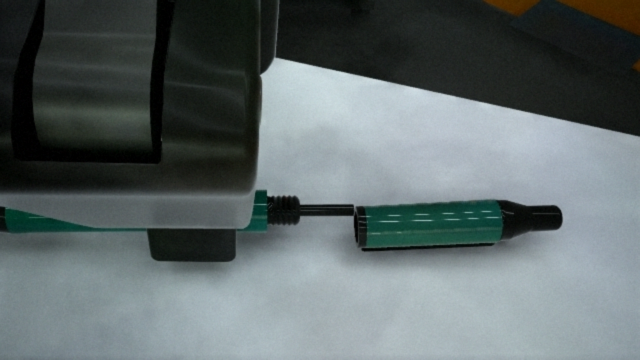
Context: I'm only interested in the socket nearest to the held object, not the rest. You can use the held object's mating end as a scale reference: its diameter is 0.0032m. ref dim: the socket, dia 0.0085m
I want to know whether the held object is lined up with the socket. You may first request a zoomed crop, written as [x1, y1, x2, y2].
[230, 110, 380, 260]
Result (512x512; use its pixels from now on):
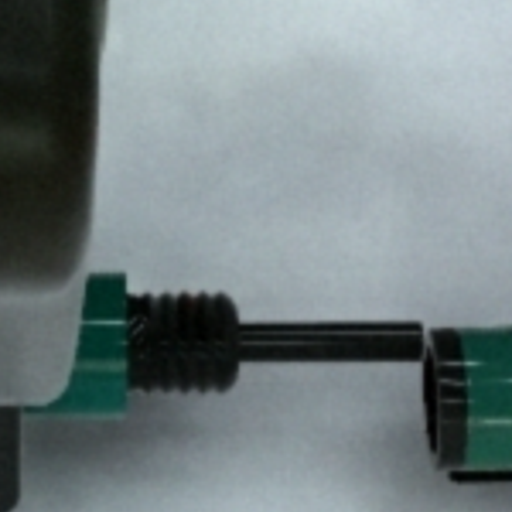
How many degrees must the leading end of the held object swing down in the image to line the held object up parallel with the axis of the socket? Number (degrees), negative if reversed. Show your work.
Leading end at [420, 341]
20 mm back along its center line: [165, 343]
If it were straight, that would be at [165, 354]
The difference has a component of 10.4 px up in the image
At about 12.86 px/mm, that's 10.4 / 12.86 = 0.8 mm
Its tail end leans asin(0.8 / 20) = 2° that way, so its leading end points down in the image
Answer: -2
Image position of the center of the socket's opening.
[431, 400]
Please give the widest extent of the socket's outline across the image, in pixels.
110 px
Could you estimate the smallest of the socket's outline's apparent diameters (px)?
13 px
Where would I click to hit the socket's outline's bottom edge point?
[434, 455]
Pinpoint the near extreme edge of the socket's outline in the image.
[438, 400]
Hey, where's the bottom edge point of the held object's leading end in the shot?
[420, 362]
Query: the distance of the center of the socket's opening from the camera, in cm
15.4 cm
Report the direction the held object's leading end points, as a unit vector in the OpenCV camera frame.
[0.99, 0.00, 0.11]
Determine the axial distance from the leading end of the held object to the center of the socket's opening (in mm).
0.6 mm
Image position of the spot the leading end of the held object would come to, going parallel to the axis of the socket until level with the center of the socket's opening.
[428, 341]
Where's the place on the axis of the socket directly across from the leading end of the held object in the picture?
[423, 400]
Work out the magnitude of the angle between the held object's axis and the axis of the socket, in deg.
4°
